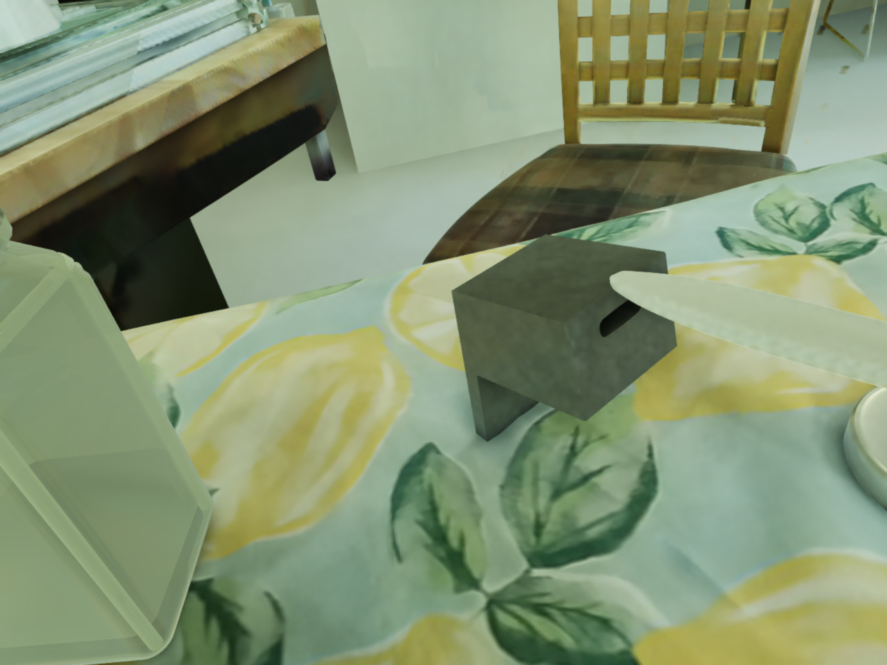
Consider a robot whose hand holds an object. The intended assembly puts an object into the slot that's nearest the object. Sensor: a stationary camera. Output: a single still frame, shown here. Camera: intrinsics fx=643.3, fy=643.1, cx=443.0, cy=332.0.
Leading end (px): (612, 277)
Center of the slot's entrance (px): (621, 315)
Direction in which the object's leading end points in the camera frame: [-0.53, -0.28, 0.80]
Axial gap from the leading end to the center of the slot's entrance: 1.1 mm
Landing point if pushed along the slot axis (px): (607, 276)
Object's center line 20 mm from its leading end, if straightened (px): (708, 296)
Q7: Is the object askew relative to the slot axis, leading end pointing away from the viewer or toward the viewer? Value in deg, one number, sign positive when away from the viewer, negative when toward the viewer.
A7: 4
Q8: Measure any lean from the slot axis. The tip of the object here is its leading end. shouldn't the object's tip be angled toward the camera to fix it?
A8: yes
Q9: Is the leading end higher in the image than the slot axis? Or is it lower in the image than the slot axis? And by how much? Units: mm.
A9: Higher, 6.7 mm
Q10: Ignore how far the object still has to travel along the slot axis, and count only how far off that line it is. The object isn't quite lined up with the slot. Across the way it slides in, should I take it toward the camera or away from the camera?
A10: away
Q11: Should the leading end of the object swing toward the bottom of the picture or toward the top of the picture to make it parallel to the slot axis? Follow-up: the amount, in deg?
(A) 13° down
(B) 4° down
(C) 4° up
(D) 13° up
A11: B
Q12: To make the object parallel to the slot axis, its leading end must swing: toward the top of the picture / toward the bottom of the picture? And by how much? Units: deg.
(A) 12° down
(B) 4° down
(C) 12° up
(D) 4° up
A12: B
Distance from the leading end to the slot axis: 9.9 mm
